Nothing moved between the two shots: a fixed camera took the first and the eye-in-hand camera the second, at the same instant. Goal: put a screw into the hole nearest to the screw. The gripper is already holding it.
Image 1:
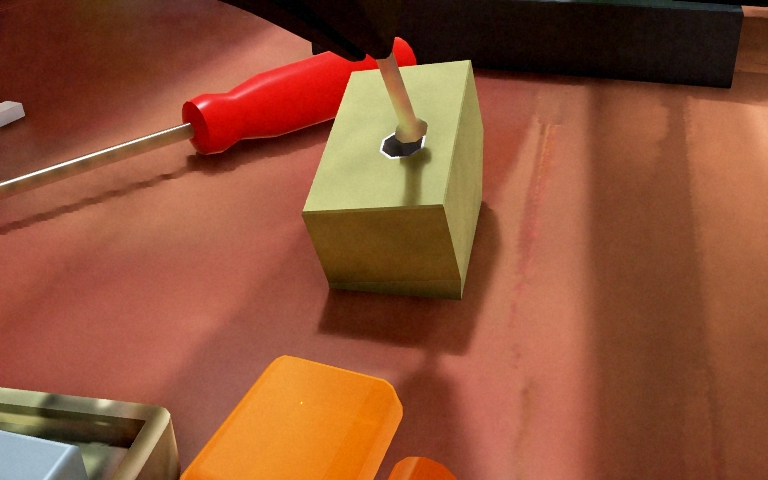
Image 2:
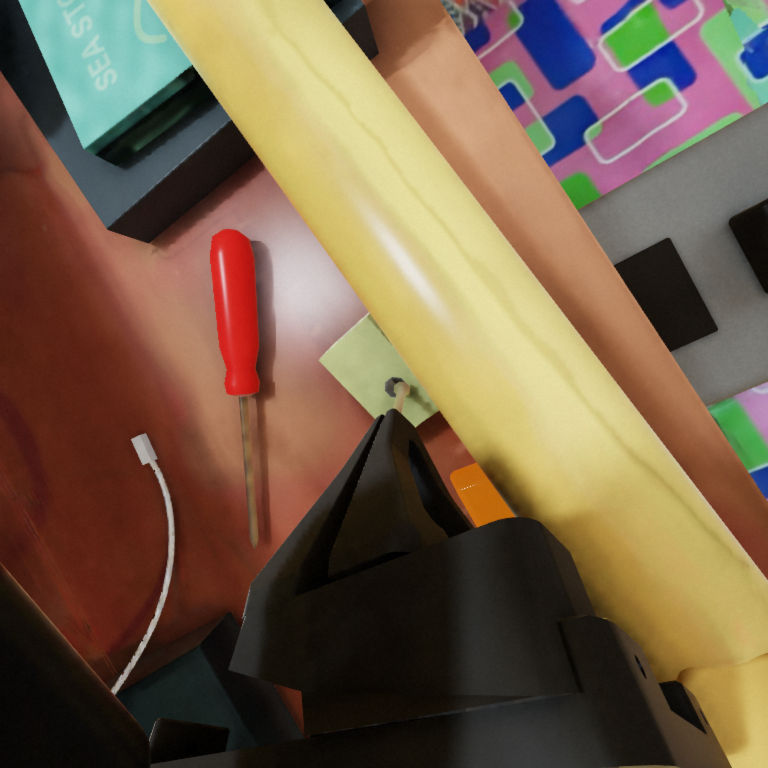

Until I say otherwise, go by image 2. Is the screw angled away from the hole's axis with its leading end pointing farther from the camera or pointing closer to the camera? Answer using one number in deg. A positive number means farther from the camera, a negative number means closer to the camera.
-5
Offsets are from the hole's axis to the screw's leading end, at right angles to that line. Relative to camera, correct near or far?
Far
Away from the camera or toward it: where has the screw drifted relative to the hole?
Toward it
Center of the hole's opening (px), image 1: x=402, y=143
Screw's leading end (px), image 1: x=412, y=134
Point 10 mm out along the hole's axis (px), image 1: x=393, y=109
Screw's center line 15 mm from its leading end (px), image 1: x=394, y=83
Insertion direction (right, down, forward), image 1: [0.22, 0.71, 0.67]
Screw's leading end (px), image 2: x=402, y=388
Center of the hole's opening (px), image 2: x=396, y=387
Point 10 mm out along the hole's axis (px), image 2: x=393, y=396
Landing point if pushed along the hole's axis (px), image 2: x=402, y=385
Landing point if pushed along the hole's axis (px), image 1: x=415, y=146
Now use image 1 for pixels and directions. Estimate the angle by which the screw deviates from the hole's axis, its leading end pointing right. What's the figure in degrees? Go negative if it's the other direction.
4
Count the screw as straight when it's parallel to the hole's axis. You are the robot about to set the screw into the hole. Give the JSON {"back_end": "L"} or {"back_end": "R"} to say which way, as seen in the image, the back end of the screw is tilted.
{"back_end": "L"}
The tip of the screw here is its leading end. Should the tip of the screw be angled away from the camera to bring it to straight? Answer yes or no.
no
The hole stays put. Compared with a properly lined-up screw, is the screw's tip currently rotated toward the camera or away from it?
The tip is rotated 2° away from the camera.
